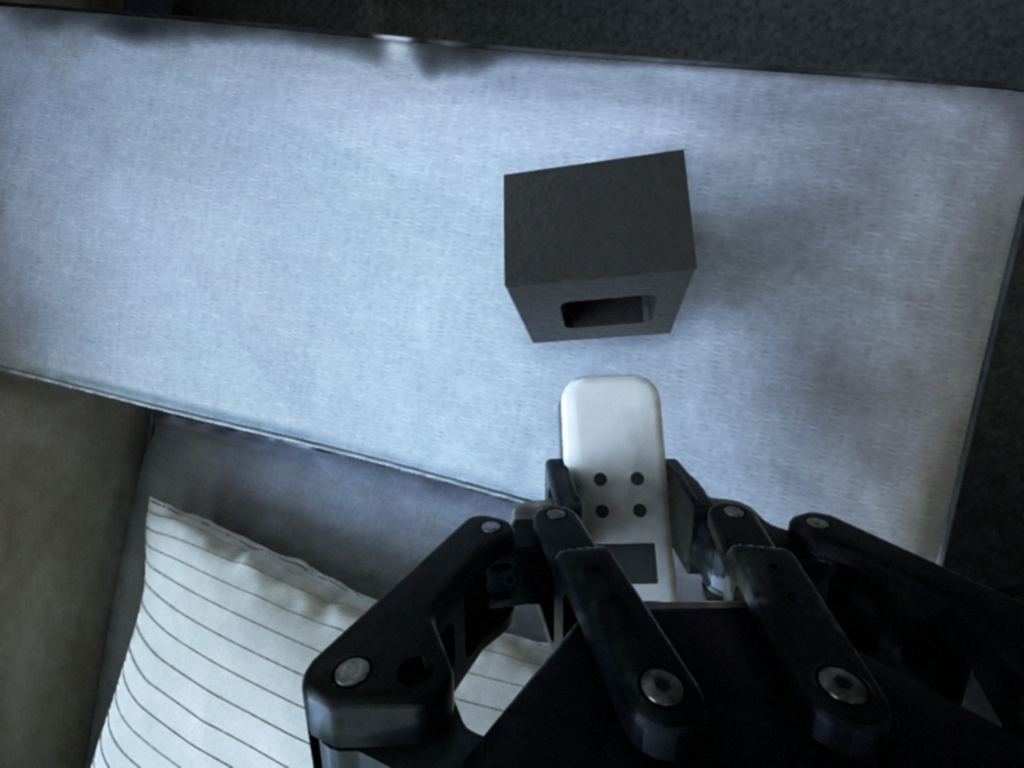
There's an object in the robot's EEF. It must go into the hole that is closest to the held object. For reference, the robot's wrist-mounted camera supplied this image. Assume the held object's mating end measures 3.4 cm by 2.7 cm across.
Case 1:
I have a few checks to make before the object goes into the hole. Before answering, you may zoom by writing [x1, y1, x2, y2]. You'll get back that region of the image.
[320, 210, 700, 590]
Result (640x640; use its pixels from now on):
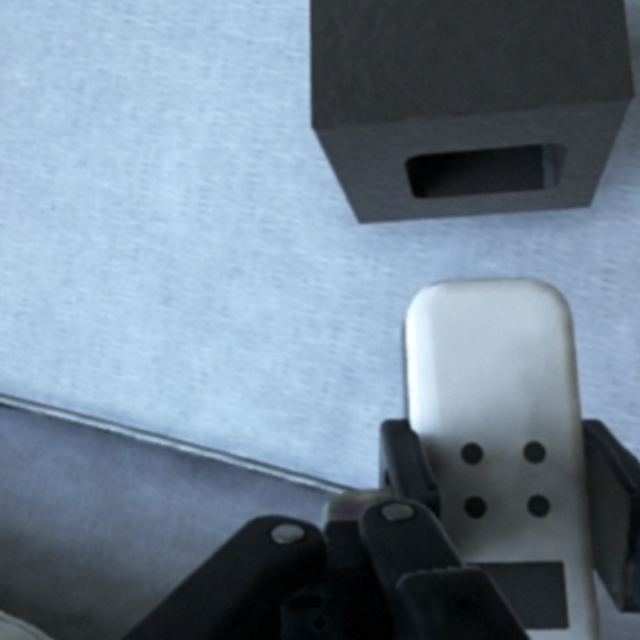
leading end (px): [478, 288]
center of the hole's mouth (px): [484, 173]
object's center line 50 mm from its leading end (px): [494, 524]
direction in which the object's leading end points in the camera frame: [-0.02, -0.98, 0.22]
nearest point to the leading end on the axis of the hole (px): [491, 289]
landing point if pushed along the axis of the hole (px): [471, 171]
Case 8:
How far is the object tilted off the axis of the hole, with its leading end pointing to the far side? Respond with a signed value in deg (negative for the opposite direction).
-1
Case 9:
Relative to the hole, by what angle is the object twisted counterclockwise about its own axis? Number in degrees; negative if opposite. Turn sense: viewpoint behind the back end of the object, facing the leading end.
-10
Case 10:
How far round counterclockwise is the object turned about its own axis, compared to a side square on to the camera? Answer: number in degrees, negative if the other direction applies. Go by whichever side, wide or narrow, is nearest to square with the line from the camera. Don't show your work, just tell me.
-11
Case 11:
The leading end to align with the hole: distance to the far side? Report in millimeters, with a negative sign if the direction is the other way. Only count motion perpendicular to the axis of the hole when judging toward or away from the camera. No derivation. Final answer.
1.6
